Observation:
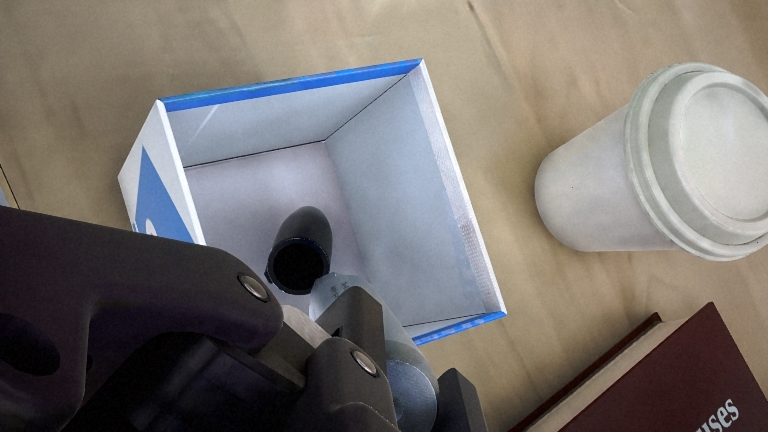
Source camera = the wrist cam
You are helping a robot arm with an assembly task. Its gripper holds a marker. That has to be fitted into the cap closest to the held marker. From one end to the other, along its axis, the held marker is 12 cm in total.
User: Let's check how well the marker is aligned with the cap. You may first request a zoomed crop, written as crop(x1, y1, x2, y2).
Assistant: crop(240, 150, 450, 360)
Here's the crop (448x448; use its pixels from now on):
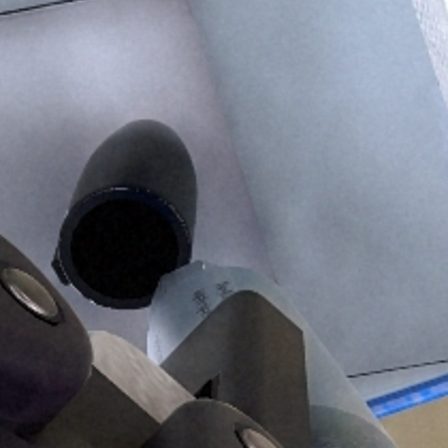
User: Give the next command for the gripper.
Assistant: Swing the marker's rear end 4° to the left and 15° away from the viewer, pivoting on its leading end. Shift the marker 13.6 mm to the left and 3.6 mm away from the viewer. Then push it straight in.
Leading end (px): (201, 313)
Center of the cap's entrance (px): (124, 250)
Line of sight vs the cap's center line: 22°
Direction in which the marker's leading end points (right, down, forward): [-0.13, -0.07, 0.99]
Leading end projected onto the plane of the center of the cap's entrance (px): (209, 244)
